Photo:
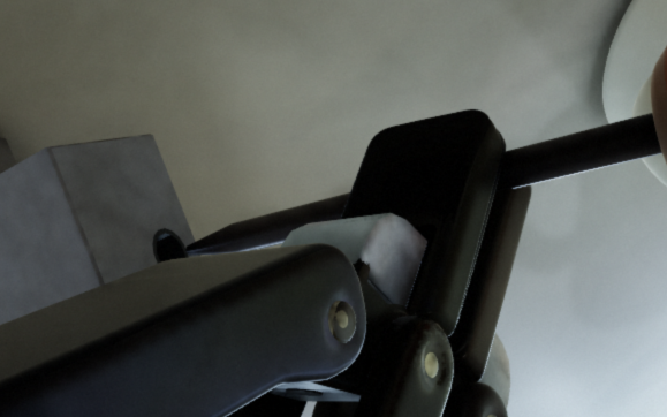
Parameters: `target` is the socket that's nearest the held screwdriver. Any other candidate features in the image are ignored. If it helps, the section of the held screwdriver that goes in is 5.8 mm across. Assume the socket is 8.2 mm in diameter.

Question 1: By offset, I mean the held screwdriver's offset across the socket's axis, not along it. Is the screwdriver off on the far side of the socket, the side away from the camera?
Yes
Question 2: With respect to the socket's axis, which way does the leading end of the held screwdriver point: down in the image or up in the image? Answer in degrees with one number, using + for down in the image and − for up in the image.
-7
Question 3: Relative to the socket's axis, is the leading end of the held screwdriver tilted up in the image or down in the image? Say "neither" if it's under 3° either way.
up
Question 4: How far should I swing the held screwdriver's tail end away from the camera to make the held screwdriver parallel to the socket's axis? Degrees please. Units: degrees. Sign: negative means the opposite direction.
4
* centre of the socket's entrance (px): (171, 253)
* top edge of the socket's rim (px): (162, 233)
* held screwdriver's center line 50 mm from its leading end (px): (421, 191)
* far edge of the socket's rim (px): (182, 248)
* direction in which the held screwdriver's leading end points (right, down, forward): [-0.78, 0.19, 0.60]
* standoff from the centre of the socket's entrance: 2 mm
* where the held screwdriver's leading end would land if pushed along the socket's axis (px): (183, 252)
